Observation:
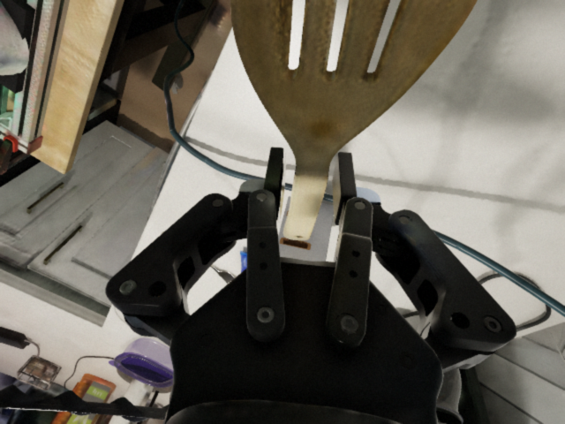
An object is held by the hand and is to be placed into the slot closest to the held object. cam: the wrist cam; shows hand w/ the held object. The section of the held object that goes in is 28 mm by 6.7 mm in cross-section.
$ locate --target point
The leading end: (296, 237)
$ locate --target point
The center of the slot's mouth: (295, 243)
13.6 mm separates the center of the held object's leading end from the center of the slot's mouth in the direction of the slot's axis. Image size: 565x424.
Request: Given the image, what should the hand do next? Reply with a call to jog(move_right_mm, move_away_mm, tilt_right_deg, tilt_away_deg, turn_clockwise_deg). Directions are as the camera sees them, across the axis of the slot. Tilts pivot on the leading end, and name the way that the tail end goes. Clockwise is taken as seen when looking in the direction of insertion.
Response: jog(-0.1, -0.7, 0, 11, 7)
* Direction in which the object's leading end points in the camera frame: [0.00, 0.31, 0.95]
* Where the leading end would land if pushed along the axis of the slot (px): (295, 242)
